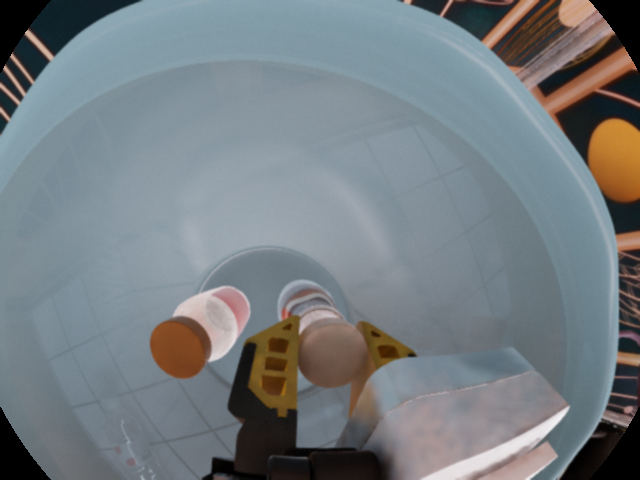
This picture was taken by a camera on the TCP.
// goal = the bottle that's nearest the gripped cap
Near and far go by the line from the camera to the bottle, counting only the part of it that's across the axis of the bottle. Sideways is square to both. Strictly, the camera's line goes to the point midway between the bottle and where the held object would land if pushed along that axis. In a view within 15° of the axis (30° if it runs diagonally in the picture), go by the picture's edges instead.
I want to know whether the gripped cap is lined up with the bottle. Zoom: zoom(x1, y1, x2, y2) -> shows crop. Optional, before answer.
zoom(270, 290, 380, 400)
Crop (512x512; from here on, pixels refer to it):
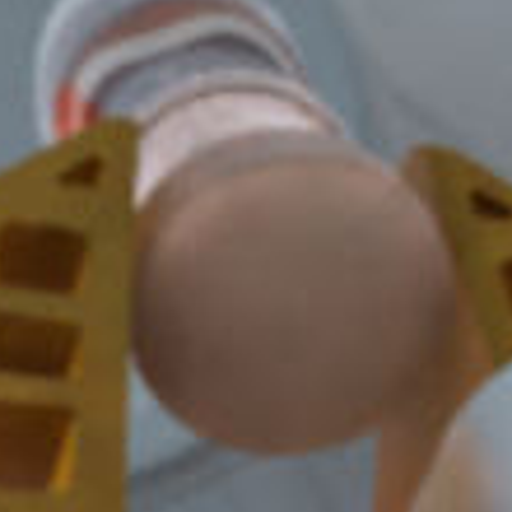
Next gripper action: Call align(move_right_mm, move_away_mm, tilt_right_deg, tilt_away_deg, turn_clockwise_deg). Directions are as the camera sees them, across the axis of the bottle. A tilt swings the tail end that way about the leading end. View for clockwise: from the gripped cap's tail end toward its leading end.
align(-0.1, 0.2, 2, 0, 0)
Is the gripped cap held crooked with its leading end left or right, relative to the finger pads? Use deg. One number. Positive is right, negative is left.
+1
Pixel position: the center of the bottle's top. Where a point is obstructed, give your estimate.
(251, 234)
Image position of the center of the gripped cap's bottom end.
(276, 275)
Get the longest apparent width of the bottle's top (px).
258
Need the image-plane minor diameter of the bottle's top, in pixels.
237
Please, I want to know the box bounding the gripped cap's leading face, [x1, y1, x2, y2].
[119, 127, 427, 412]
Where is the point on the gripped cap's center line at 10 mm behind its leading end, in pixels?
(291, 305)
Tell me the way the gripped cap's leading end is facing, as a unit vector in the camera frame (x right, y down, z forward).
[-0.13, 0.09, 0.99]
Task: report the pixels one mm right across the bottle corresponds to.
7.5
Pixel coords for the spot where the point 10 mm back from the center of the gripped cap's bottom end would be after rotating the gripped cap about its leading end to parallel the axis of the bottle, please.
(293, 304)
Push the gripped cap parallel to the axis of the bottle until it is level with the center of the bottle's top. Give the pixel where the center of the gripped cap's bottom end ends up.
(251, 232)
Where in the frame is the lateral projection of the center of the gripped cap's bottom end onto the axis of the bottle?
(276, 277)
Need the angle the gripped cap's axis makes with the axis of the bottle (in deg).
2
